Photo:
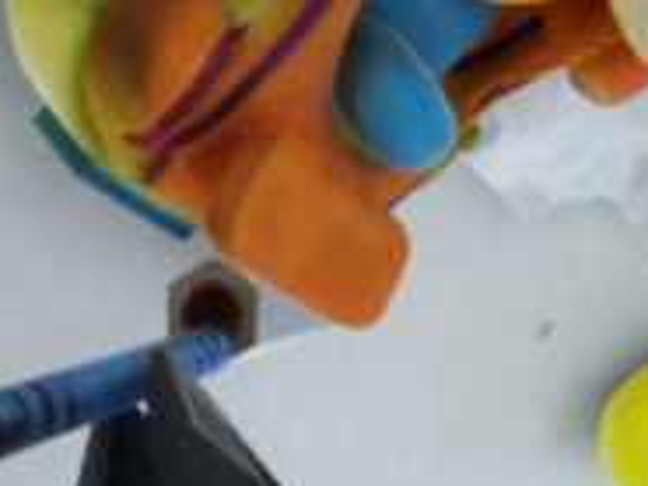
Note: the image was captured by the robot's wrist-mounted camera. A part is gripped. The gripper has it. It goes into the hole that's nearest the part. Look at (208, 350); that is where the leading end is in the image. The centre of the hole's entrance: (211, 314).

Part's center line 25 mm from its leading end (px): (151, 370)
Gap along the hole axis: 2.1 mm
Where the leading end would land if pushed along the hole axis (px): (213, 349)
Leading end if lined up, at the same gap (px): (206, 315)
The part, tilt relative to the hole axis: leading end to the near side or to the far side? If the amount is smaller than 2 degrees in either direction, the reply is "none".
none
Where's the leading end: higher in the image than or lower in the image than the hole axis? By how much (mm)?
6.3 mm lower
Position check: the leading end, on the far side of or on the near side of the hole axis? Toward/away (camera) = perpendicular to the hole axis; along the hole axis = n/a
Far side
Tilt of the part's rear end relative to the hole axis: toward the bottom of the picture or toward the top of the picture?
Down
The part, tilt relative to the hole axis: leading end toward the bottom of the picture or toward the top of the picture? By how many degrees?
2 degrees up
